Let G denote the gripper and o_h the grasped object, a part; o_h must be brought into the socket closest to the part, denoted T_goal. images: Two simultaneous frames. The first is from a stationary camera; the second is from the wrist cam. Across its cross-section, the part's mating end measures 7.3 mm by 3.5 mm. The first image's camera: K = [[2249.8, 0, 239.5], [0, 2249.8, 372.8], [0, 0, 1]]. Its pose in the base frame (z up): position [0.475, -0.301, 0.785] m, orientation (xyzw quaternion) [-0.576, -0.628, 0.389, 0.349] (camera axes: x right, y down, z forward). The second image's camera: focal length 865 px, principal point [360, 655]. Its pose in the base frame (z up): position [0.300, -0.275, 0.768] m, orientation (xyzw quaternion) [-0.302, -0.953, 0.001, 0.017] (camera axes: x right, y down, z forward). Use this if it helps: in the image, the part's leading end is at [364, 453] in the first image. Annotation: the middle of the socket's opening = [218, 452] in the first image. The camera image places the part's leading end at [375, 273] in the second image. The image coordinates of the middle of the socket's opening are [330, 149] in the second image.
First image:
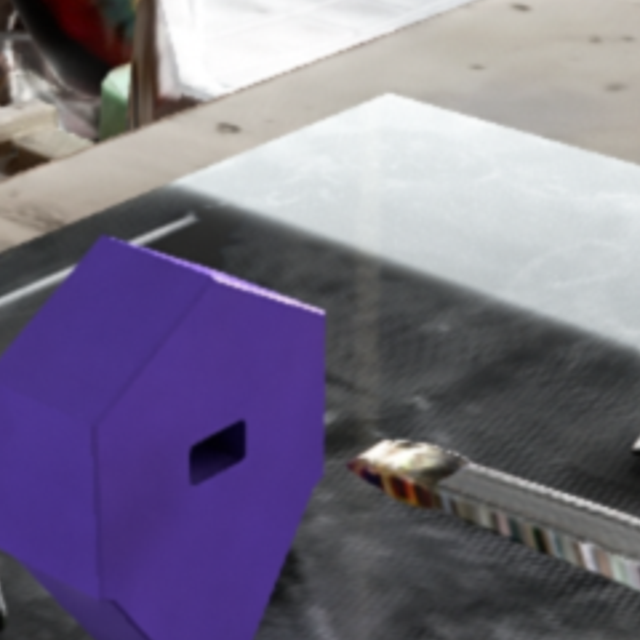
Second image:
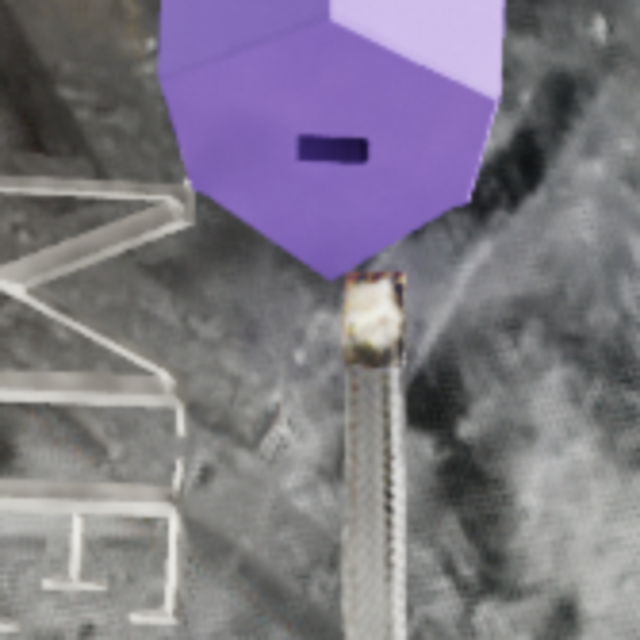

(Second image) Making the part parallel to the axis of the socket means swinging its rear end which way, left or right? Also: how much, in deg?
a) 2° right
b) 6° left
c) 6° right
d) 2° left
d
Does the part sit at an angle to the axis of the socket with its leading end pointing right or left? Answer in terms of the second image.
Left
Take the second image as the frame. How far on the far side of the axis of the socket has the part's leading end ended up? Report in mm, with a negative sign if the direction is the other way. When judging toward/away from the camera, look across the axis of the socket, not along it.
-3.3
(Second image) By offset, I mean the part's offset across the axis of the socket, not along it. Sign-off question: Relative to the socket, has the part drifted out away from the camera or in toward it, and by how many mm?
In toward the camera, 3.3 mm
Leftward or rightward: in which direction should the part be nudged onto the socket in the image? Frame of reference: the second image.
Leftward
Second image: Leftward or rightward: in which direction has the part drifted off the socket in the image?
Rightward
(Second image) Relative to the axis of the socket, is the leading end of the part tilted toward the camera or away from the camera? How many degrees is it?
Away, 1°
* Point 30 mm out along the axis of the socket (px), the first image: [441, 550]
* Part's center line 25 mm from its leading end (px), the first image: [569, 528]
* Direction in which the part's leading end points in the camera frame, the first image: [-0.76, -0.27, 0.59]
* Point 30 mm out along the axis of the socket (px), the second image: [322, 407]
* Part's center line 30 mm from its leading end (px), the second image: [375, 539]
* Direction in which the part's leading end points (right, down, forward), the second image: [0.00, -1.00, 0.04]
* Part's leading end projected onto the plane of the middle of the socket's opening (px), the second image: [379, 134]
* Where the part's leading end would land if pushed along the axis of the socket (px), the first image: [252, 407]
